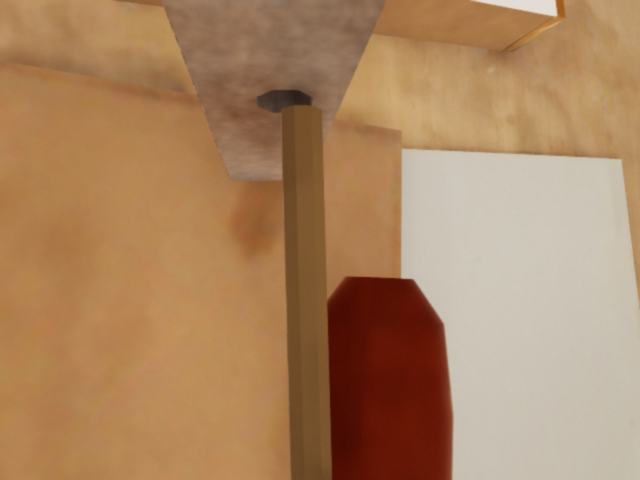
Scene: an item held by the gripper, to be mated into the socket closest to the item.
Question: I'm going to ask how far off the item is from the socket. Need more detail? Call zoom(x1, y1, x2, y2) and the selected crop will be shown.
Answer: zoom(180, 0, 410, 230)
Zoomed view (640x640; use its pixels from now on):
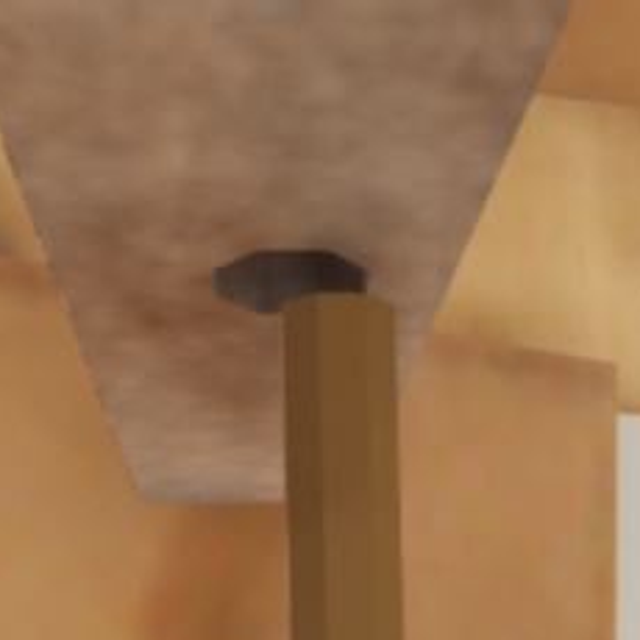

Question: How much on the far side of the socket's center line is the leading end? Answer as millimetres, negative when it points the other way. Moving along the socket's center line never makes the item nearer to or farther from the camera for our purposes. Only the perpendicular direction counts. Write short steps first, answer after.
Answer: Leading end at (336, 311), socket at (291, 284)
Gap along the axis ≈ 3.9 mm
Pushed straight in, it lands at (334, 261)
Its miss has a component of 22.1 px closer to the camera
Scale that way ≈ 5.42 px/mm
Offset = 22.1 / 5.42 = 4.1 mm
Answer: -4.1

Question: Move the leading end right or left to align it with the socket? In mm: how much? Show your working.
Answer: Leading end at (336, 311), socket at (291, 284)
Gap along the axis ≈ 3.9 mm
Pushed straight in, it lands at (334, 261)
Its miss has a component of 43.9 px right
Scale that way ≈ 12.79 px/mm
Offset = 43.9 / 12.79 = 3.4 mm
Answer: left, 3.4 mm

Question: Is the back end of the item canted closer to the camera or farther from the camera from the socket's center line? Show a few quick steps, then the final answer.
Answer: If it were straight, the item would be seen about 68° from end-on
It's seen about 73° from end-on
Its back end leans 73 - 68 = 5° farther from the camera, so its leading end points closer to the camera
Answer: farther
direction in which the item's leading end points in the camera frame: [-0.03, -1.00, 0.00]
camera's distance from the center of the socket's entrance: 9.6 cm
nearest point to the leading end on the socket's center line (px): (293, 331)
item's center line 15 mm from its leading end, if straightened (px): (343, 504)
